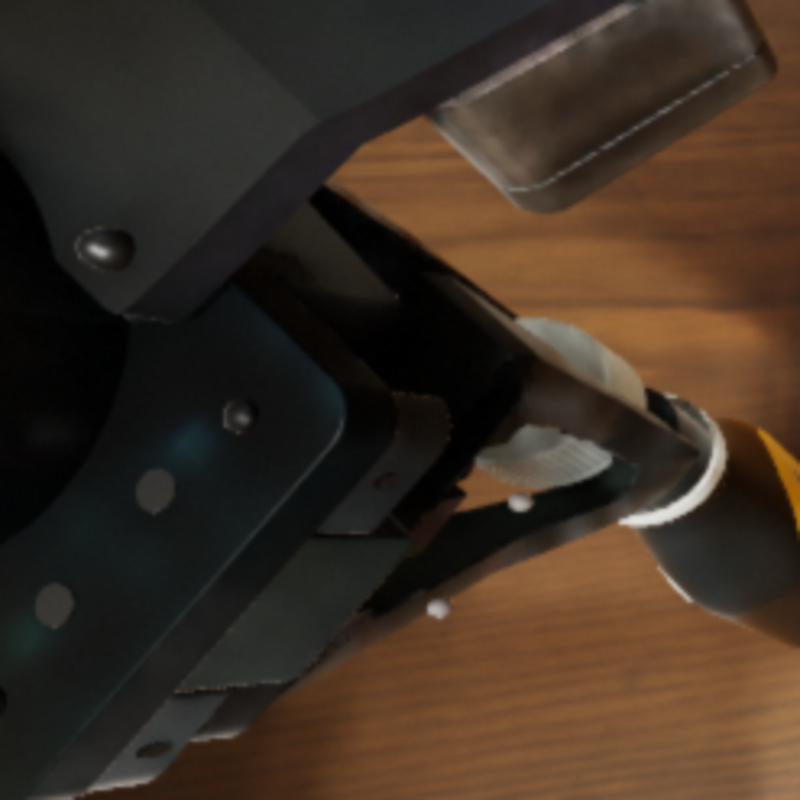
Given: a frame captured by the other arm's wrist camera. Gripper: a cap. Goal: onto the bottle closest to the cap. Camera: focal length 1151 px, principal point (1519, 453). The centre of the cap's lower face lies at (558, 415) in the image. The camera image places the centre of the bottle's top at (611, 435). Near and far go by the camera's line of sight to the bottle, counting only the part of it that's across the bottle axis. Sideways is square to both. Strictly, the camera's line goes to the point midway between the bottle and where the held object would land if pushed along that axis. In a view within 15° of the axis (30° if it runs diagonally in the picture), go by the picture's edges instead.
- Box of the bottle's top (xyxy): [542, 381, 678, 491]
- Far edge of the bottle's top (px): (563, 403)
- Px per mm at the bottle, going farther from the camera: 4.7
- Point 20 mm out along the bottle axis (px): (558, 399)
